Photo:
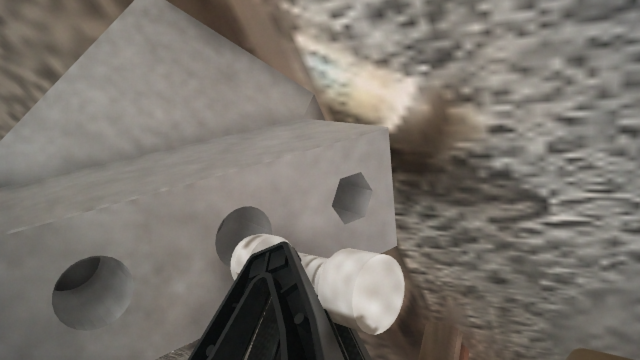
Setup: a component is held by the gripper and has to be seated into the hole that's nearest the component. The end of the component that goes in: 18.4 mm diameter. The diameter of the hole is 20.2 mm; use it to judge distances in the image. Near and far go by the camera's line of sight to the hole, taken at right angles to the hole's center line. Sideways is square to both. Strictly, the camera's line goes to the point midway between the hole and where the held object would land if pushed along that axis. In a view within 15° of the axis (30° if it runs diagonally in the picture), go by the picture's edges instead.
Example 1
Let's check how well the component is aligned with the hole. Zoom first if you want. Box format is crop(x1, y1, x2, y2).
crop(160, 50, 470, 360)
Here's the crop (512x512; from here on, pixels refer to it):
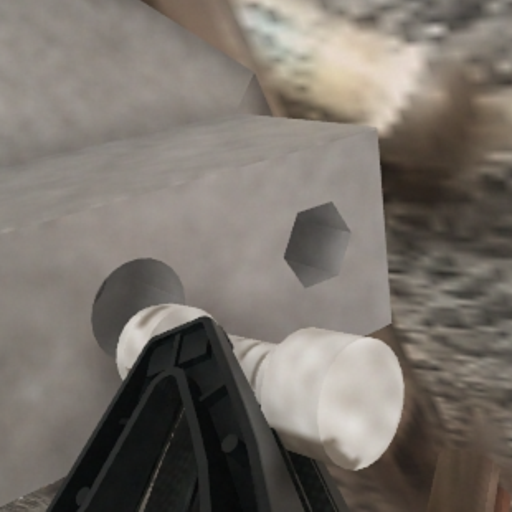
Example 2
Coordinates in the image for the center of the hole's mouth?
(140, 310)
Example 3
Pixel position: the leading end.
(153, 350)
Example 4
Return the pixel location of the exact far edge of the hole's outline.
(178, 330)
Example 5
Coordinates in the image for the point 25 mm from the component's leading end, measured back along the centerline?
(239, 372)
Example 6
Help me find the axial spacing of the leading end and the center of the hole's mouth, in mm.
2.8
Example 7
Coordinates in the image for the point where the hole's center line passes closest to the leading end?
(147, 314)
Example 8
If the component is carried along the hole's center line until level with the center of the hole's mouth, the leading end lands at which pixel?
(145, 346)
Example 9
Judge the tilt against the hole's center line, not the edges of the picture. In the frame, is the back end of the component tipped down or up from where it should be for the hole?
up
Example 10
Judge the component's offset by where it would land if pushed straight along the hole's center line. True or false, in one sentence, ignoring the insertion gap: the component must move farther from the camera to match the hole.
False, it must not move farther from the camera.
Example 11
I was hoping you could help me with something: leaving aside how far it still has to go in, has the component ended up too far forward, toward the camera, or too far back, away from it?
back
